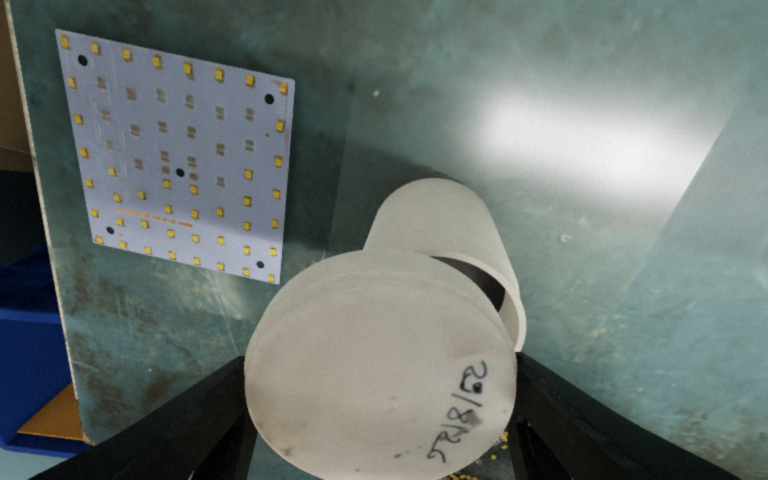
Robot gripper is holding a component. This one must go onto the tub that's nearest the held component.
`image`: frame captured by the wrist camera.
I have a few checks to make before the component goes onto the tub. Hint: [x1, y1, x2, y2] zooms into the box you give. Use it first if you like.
[150, 60, 570, 480]
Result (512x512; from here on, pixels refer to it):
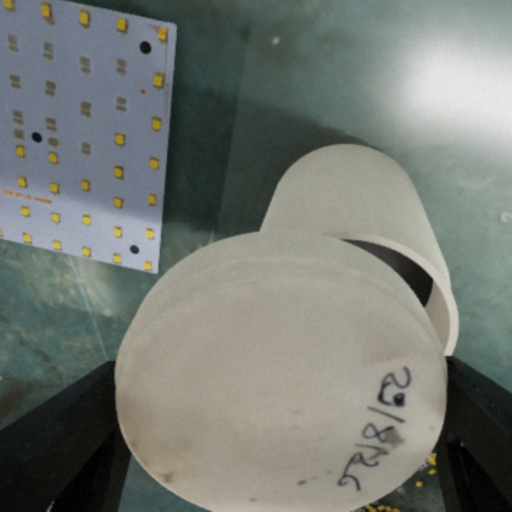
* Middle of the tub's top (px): [344, 329]
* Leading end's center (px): [281, 360]
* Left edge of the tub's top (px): [235, 318]
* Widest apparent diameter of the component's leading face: 298 px
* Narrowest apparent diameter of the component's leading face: 232 px
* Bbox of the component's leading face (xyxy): [132, 228, 430, 461]
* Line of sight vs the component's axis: 42°
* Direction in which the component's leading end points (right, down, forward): [0.00, -0.42, 0.91]
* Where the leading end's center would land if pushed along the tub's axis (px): [289, 315]
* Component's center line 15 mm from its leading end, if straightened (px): [271, 418]

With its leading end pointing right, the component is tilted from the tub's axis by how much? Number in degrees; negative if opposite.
-7

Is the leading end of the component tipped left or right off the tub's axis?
Left

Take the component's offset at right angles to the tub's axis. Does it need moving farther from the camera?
Yes.
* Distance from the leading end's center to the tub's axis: 14 mm
